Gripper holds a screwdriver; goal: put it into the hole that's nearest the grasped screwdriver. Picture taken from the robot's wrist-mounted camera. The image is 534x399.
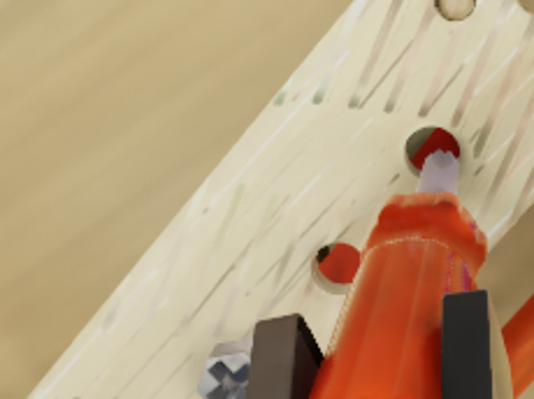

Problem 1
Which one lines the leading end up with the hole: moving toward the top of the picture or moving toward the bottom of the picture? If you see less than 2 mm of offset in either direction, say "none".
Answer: none
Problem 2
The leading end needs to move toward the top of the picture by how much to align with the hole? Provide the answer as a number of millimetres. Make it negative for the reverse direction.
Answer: 0.5
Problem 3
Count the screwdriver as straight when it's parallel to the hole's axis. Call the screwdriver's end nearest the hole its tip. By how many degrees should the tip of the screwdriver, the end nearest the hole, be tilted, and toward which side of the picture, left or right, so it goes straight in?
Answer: 2° to the left
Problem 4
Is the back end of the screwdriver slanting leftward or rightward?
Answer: It slants leftward.
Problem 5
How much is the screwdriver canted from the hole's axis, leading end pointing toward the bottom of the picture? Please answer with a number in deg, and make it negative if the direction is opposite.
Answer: -8
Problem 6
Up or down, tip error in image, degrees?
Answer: Up 8°
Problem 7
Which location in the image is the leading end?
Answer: (443, 157)
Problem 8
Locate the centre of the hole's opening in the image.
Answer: (431, 154)
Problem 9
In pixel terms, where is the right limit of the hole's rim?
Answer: (459, 154)
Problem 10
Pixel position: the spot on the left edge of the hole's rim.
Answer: (403, 154)
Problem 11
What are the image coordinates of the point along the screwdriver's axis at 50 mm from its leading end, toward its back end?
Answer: (428, 233)
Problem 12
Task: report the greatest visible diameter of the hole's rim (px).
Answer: 56 px
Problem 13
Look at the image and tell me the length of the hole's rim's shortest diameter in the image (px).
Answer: 54 px
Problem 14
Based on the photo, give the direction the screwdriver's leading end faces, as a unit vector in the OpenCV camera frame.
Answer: [0.04, -0.32, 0.94]
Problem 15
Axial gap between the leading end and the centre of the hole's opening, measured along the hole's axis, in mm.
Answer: Hard to tell when looking along the axis: probably 0 to 7 mm. A side view would settle it.
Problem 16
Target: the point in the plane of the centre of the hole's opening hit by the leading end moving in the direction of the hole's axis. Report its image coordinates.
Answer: (443, 155)
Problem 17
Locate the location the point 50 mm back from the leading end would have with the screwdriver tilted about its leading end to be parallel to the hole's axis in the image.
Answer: (437, 202)
